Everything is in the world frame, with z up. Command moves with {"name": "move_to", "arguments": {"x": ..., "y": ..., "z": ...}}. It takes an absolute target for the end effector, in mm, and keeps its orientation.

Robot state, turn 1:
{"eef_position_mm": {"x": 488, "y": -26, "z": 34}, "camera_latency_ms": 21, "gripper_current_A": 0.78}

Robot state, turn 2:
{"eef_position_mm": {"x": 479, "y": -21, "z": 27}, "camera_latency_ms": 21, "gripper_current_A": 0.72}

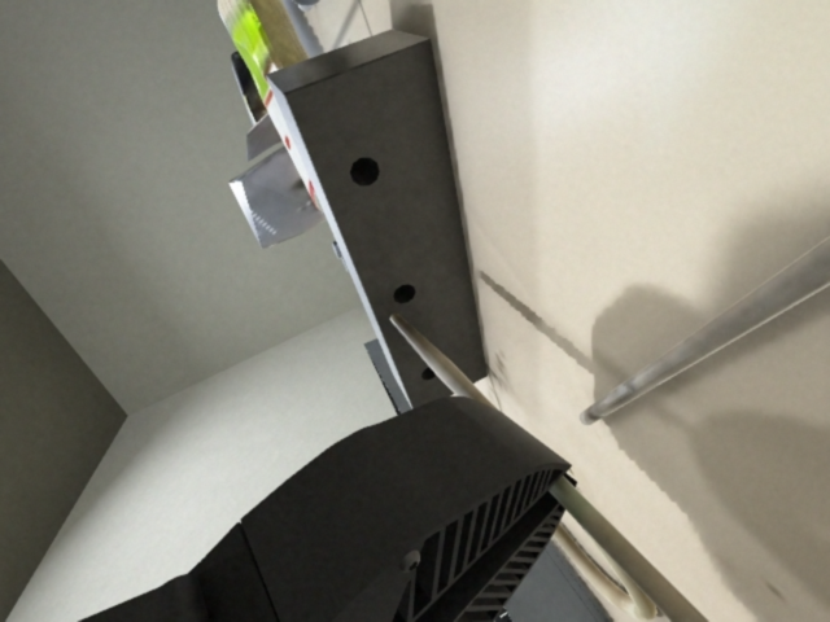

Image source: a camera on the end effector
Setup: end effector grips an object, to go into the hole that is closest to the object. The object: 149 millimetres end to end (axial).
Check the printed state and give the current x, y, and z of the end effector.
{"x": 479, "y": -21, "z": 27}

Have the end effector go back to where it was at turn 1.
{"name": "move_to", "arguments": {"x": 488, "y": -26, "z": 34}}

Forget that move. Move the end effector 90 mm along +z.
{"name": "move_to", "arguments": {"x": 479, "y": -21, "z": 117}}
